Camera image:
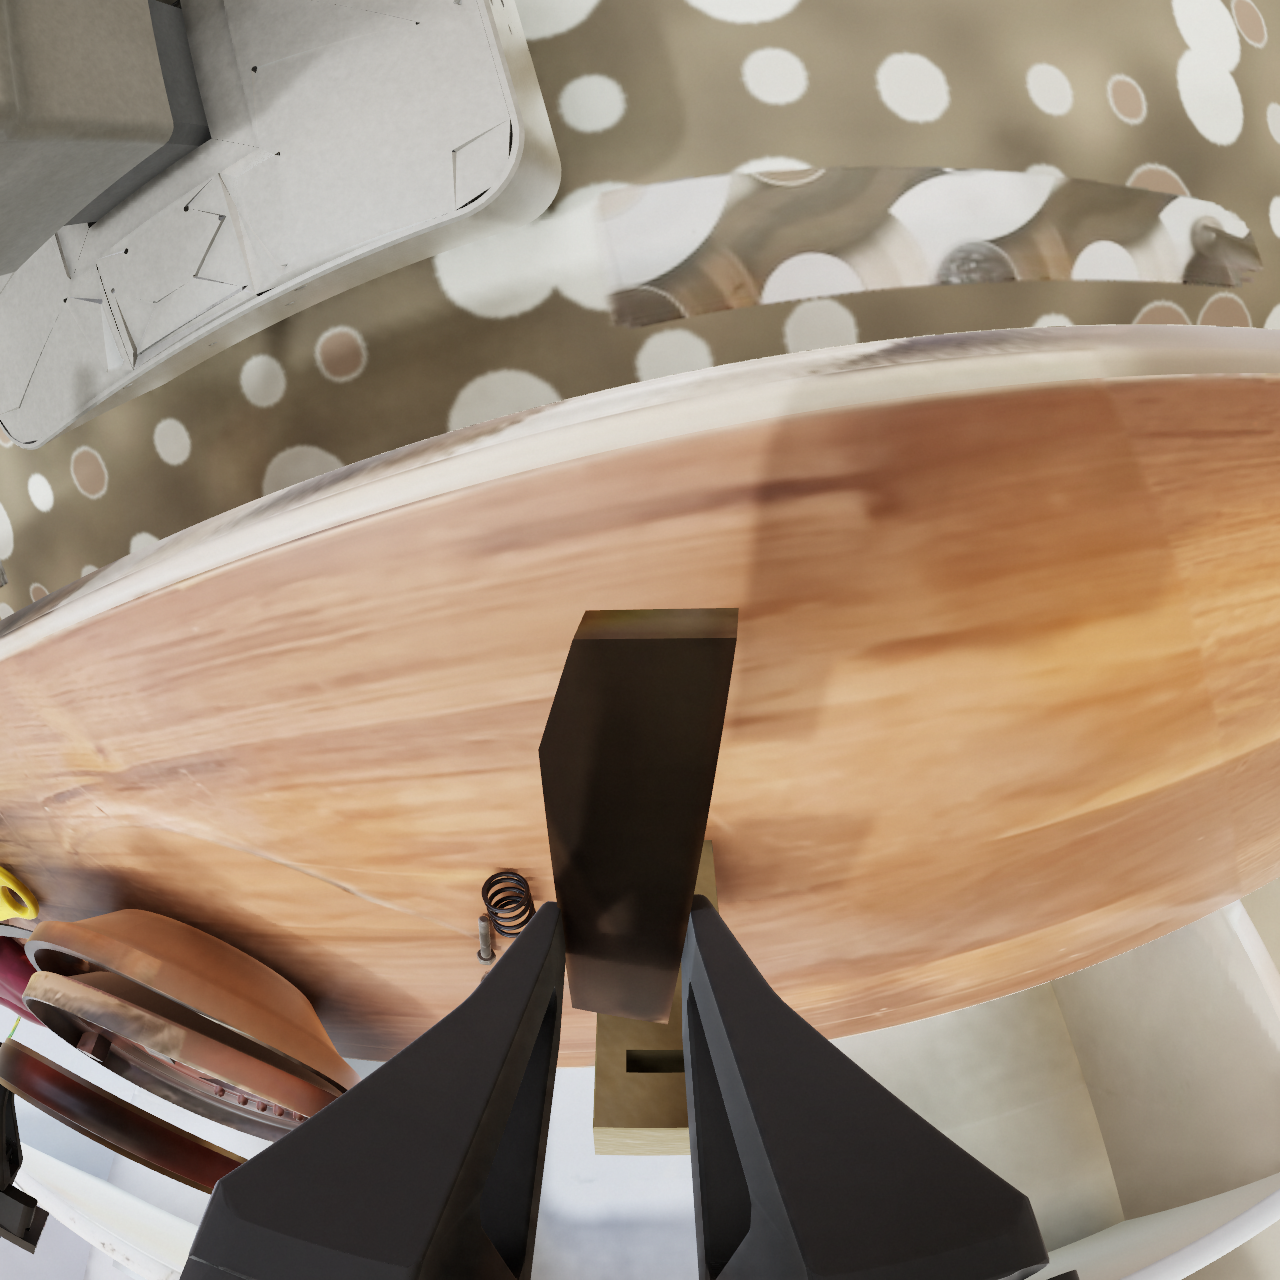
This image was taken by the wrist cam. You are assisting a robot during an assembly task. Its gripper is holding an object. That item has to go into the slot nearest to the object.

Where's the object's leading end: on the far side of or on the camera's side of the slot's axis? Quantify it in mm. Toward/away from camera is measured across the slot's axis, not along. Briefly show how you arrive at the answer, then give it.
Leading end at [622, 1005], slot at [668, 1061]
Gap along the axis ≈ 34.4 mm
Pushed straight in, it lands at [619, 1053]
Its miss has a component of 0.6 px away from the camera
Scale that way ≈ 3.43 px/mm
Offset = 0.6 / 3.43 = 0.2 mm
So: far side, 0.2 mm

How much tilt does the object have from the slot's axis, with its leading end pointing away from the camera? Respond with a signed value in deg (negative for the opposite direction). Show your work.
Leading end at [622, 1005]
50 mm back along its center line: [627, 880]
If it were straight, that would be at [629, 883]
The difference has a component of 2.6 px away from the camera
At about 5.23 px/mm, that's 2.6 / 5.23 = 0.5 mm
Its rear end leans asin(0.5 / 50) = 1° that way, so its leading end points towards the camera
So: -1

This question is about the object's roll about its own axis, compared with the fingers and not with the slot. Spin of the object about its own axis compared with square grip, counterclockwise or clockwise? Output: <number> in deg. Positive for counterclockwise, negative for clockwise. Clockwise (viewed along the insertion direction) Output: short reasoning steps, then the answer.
Across its leading end, its midline runs from [575, 997] to [669, 1012]
Square in the fingers, that would run from [574, 1003] to [670, 1006]
So it's rolled about 8° clockwise
So: -8

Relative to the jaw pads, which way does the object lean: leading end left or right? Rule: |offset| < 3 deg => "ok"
ok

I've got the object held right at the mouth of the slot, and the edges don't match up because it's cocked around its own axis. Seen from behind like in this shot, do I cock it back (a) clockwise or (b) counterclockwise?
b

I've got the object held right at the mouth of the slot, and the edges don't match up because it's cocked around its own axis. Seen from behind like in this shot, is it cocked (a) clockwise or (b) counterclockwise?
a

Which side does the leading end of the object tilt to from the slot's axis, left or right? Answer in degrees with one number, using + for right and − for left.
+1

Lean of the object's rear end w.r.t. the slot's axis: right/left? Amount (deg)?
left, 1 deg
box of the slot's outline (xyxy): [626, 1049, 710, 1072]
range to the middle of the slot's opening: 17.9 cm
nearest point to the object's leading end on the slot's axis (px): [681, 1014]
